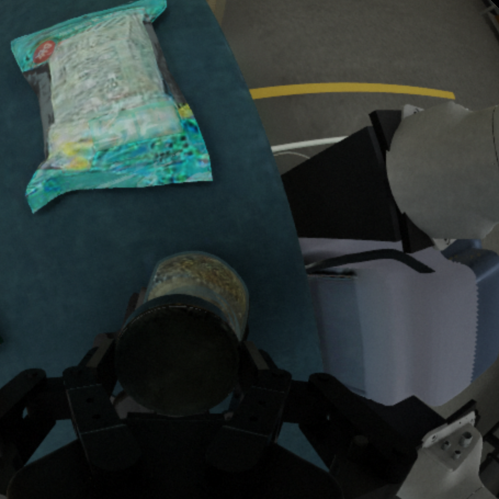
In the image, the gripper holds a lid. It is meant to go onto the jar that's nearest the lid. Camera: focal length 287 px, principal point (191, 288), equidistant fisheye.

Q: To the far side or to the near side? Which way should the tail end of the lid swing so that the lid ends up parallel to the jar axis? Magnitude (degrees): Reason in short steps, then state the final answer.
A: If it were straight, the lid would be seen about 23° from end-on
It's seen about 27° from end-on
Its tail end leans 27 - 23 = 4° to the far side, so its leading end points to the near side
So: Near side, 4°
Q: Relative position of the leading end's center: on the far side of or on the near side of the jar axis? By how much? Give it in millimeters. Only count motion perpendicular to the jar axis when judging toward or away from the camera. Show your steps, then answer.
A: Leading end at (178, 350), jar at (192, 337)
Gap along the axis ≈ 22.7 mm
Pushed straight on, it lands at (178, 336)
Its miss has a component of 1.3 px to the near side
Scale that way ≈ 1.51 px/mm
Offset = 1.3 / 1.51 = 0.9 mm
So: Near side, 0.9 mm
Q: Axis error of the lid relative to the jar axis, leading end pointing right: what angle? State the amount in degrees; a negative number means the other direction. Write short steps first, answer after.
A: Leading end at (178, 350)
10 mm back along its center line: (178, 359)
If it were straight, that would be at (178, 358)
The difference has a component of 0.1 px left
At about 1.95 px/mm, that's 0.1 / 1.95 = 0.1 mm
Its tail end leans asin(0.1 / 10) = 1° that way, so its leading end points right
So: 1
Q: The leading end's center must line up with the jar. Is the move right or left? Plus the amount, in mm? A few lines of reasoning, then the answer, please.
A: Leading end at (178, 350), jar at (192, 337)
Gap along the axis ≈ 22.7 mm
Pushed straight on, it lands at (178, 336)
Its miss has a component of 13.4 px left
Scale that way ≈ 1.61 px/mm
Offset = 13.4 / 1.61 = 8.3 mm
So: Right, 8.3 mm
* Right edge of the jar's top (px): (240, 335)
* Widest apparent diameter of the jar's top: 96 px
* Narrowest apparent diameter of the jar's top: 90 px
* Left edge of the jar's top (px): (143, 338)
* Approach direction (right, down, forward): [-0.03, -0.18, 0.98]
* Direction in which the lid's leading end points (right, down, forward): [-0.03, -0.25, 0.97]
